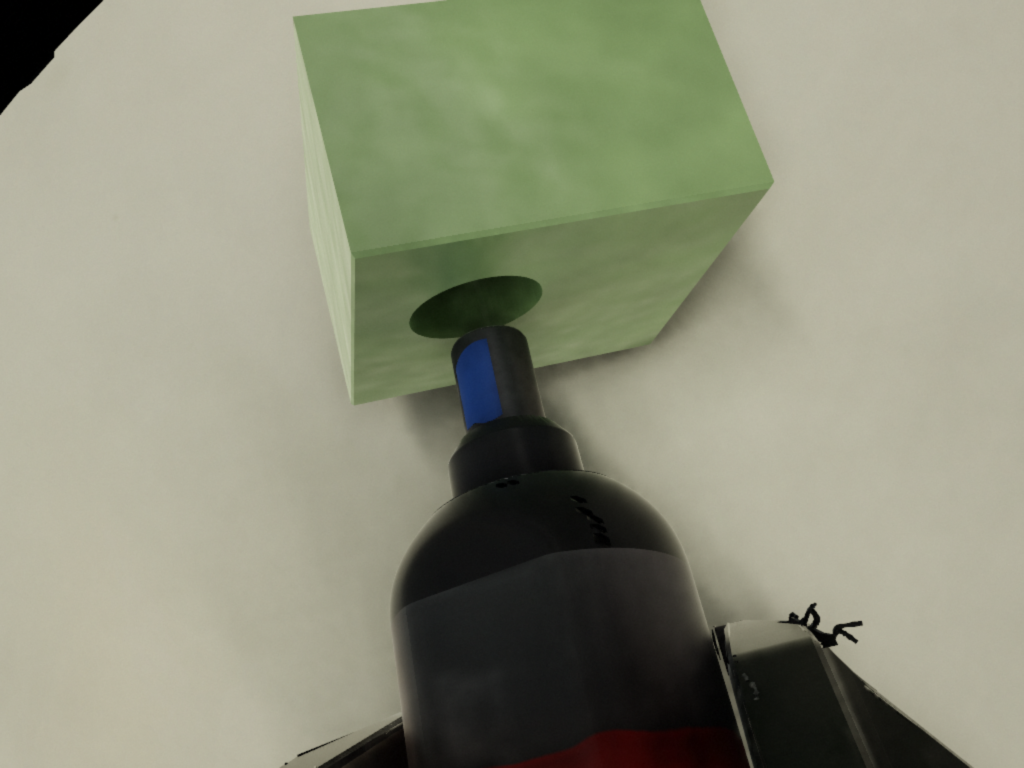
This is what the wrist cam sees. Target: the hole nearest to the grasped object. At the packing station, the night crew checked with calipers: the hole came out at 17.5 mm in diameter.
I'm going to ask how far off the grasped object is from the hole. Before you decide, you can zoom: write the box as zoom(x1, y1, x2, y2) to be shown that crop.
zoom(90, 140, 710, 760)
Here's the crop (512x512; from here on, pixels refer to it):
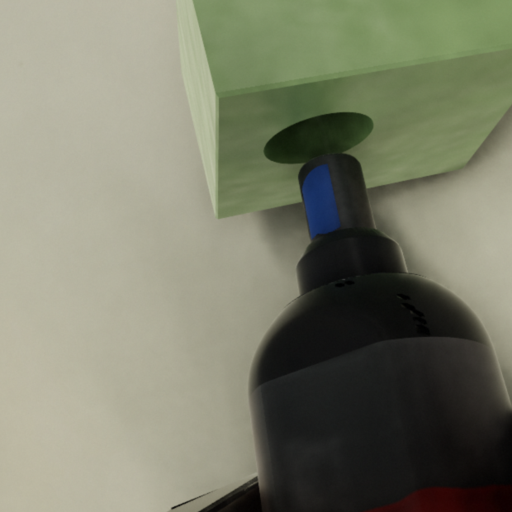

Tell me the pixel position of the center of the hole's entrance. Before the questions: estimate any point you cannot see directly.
(319, 139)

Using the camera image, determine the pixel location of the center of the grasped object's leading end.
(329, 170)

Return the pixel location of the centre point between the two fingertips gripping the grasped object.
(398, 451)

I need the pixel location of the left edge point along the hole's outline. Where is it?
(264, 154)

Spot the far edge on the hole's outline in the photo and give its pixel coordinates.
(324, 158)

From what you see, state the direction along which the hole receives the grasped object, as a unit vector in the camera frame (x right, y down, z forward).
[-0.27, -0.92, 0.30]

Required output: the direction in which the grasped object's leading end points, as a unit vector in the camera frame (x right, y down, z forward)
[-0.19, -0.85, 0.49]

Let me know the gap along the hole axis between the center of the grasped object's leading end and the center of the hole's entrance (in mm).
2.9

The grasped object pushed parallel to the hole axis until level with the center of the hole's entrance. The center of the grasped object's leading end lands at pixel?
(324, 153)

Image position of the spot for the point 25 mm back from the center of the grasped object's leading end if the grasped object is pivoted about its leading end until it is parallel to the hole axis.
(371, 318)

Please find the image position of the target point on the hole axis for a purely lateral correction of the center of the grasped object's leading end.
(323, 156)

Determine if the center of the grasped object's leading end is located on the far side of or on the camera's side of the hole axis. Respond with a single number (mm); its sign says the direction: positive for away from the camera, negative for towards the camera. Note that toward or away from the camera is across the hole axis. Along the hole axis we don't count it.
6.6

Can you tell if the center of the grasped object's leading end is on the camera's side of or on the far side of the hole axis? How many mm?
6.6 mm to the far side

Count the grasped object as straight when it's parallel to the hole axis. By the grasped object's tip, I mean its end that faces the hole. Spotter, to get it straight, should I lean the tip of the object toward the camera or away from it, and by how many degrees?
Toward the camera, 12°

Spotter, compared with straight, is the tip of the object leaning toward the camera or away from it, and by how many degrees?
Away from the camera, 12°

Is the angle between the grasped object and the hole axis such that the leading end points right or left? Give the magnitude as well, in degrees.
3° right

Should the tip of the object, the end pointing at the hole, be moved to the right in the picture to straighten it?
No
